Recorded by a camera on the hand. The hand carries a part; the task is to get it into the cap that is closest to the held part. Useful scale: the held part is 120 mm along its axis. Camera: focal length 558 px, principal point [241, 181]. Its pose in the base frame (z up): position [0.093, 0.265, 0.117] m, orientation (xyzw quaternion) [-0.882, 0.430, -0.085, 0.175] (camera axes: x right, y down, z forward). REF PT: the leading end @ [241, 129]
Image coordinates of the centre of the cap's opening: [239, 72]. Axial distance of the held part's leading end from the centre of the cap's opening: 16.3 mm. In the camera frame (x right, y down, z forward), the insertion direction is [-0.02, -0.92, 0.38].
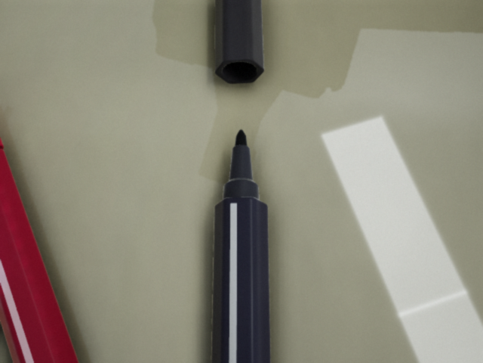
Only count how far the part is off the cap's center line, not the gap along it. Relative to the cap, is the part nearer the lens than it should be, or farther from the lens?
Nearer

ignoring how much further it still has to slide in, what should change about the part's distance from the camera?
make it farther

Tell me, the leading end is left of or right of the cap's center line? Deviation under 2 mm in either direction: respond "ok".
ok

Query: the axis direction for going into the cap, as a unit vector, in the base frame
[0.78, 0.63, 0.00]

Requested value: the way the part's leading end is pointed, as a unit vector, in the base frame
[0.79, 0.62, 0.00]

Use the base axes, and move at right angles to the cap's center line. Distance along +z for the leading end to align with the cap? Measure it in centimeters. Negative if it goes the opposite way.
-0.24

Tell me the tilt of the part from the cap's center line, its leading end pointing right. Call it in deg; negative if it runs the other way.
1.0

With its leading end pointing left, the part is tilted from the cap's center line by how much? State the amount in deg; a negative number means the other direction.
-1.0

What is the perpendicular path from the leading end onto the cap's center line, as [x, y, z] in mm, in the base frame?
[0.0, 0.1, -2.4]

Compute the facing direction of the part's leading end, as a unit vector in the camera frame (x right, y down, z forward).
[0.00, -0.92, 0.38]

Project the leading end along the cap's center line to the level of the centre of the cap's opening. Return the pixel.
[239, 66]

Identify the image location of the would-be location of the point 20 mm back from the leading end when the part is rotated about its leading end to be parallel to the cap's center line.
[242, 216]

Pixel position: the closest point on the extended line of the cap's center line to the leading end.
[240, 134]

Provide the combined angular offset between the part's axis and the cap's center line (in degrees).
1.0
